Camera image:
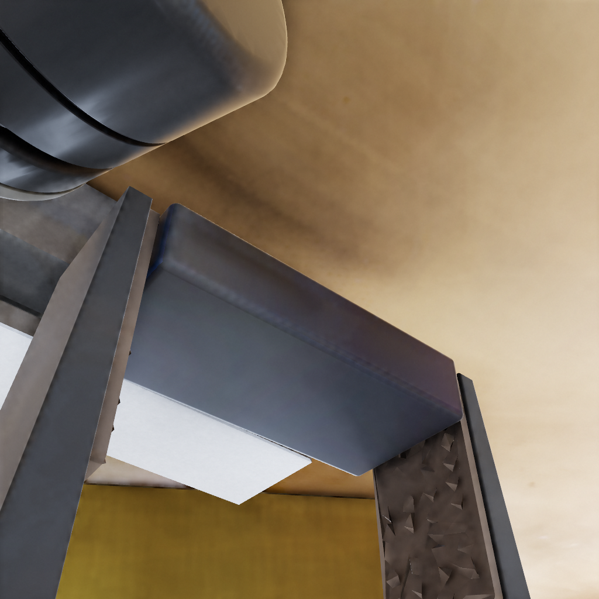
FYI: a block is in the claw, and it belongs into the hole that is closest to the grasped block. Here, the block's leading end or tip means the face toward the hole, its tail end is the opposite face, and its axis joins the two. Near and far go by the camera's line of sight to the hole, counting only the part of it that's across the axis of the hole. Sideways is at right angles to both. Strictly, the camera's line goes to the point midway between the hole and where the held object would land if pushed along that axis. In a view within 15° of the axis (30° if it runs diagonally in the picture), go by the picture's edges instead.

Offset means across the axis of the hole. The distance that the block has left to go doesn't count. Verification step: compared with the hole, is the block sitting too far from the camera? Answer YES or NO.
YES
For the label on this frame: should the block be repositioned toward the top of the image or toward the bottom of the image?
Top
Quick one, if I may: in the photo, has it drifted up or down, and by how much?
Down, 34.6 mm
